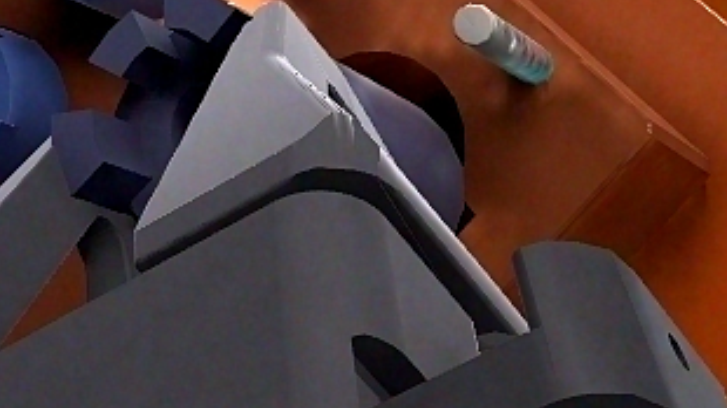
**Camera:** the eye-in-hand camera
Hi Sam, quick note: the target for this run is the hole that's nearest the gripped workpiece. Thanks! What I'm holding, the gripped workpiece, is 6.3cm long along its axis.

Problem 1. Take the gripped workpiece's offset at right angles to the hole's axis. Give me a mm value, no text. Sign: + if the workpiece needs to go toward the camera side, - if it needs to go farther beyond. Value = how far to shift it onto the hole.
-2
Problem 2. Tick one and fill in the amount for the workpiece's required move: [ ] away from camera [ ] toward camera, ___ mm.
Away from camera, 2 mm
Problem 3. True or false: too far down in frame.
True
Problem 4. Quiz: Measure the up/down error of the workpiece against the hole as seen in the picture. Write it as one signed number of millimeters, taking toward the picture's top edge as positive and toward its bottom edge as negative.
-6 mm
